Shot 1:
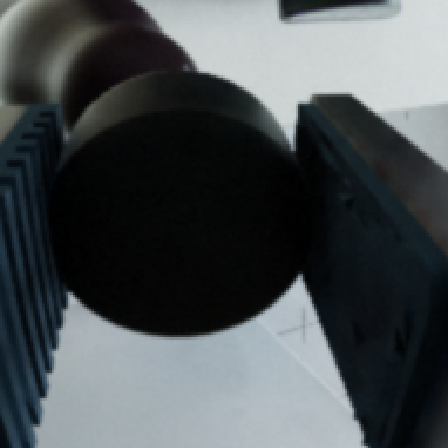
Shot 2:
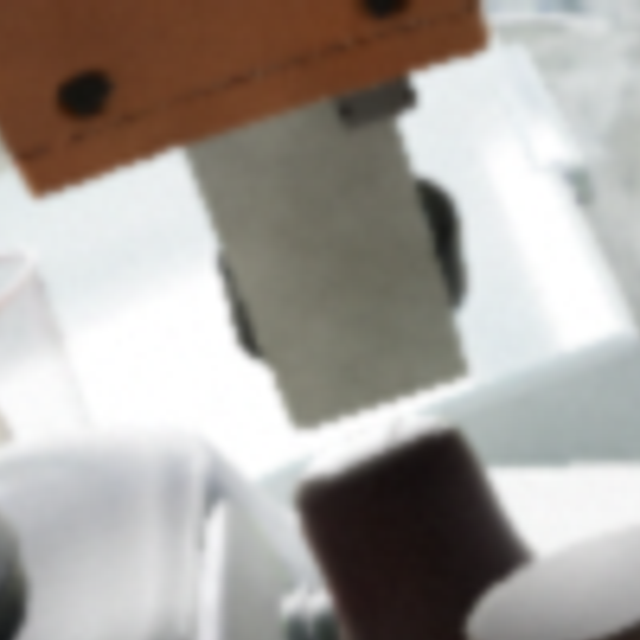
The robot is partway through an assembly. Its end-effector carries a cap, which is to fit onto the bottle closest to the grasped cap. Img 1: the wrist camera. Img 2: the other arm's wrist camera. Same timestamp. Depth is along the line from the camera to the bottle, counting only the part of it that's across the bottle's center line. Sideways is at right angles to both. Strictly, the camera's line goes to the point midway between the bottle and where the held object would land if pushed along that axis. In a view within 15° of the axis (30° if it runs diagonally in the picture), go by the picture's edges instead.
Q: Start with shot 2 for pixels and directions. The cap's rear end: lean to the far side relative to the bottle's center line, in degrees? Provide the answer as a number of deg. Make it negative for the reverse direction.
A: -20
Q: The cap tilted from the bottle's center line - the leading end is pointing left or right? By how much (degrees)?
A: 10° left
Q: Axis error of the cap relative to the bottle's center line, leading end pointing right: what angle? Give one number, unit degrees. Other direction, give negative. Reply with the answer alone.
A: -10
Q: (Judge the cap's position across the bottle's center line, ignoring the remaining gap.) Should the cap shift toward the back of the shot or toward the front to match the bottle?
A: Toward the back
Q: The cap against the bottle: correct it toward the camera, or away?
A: away
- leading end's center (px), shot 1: (177, 179)
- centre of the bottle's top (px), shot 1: (143, 105)
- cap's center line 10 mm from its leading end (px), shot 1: (179, 219)
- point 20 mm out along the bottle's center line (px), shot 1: (183, 127)
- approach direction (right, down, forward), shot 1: [-0.36, -0.17, 0.92]
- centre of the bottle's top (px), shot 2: (367, 448)
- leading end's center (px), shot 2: (351, 307)
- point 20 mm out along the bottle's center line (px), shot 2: (314, 338)
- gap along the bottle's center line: 23.1 mm
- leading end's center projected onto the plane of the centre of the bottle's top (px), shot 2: (411, 435)
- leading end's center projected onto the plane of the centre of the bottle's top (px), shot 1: (132, 142)
